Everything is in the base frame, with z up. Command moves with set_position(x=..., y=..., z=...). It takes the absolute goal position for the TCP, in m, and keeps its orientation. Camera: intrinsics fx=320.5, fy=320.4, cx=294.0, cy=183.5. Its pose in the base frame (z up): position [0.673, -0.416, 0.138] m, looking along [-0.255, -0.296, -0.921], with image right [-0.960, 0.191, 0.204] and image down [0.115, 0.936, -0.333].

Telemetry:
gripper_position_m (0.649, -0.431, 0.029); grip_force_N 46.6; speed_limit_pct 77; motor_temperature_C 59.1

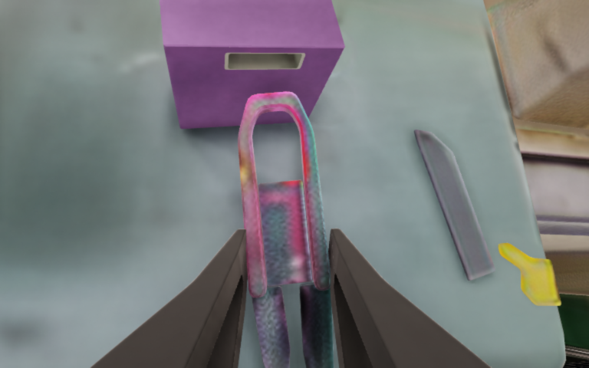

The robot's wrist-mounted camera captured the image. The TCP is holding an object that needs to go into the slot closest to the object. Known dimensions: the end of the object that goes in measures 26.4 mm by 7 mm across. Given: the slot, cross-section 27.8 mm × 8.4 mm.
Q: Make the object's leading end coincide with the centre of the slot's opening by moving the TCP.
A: set_position(x=0.648, y=-0.450, z=0.024)

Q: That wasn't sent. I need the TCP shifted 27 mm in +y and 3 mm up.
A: set_position(x=0.649, y=-0.404, z=0.032)

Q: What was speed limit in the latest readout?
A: 77%
